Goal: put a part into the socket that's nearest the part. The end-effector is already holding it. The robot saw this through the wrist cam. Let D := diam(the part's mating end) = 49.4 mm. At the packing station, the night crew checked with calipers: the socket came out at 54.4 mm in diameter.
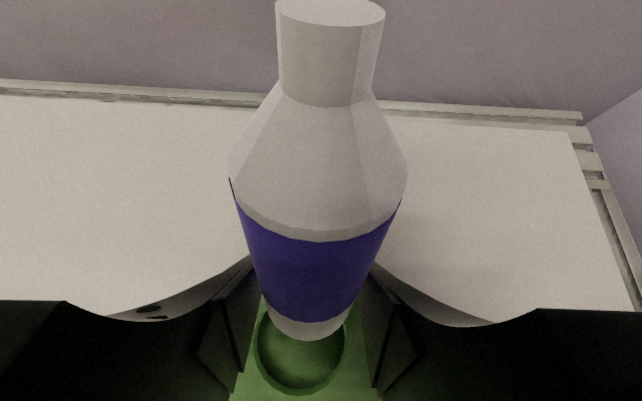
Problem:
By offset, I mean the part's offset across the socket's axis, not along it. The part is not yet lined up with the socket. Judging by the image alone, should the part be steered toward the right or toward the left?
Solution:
Toward the left
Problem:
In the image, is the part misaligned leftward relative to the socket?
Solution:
No
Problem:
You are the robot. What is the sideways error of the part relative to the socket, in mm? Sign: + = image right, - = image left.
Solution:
+4.3 mm
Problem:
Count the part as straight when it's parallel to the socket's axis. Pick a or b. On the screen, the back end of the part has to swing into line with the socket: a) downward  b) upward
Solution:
a
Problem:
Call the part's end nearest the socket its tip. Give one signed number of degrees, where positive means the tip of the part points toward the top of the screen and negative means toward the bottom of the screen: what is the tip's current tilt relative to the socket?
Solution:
-19
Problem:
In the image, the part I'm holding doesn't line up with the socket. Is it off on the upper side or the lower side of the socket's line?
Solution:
upper
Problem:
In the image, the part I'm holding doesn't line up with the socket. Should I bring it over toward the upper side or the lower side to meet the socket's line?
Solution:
lower
